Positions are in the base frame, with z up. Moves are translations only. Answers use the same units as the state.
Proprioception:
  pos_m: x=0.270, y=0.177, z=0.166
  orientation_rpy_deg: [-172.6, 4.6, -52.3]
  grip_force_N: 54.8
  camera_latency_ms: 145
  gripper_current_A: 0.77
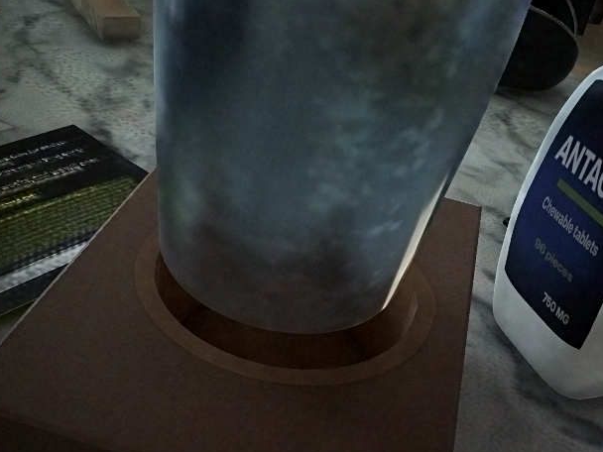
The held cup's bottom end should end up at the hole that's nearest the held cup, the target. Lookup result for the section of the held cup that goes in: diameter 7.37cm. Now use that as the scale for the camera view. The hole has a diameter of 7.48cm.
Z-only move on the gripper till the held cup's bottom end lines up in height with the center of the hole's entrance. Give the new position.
x=0.270, y=0.177, z=0.154

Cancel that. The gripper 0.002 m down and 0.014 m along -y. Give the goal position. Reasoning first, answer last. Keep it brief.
Now at x=0.270, y=0.177, z=0.166
Move by x=0.000, y=-0.014, z=-0.002
x: 0.270 + 0.000 = 0.270
y: 0.177 - 0.014 = 0.163
z: 0.166 - 0.002 = 0.164
=> x=0.270, y=0.163, z=0.164
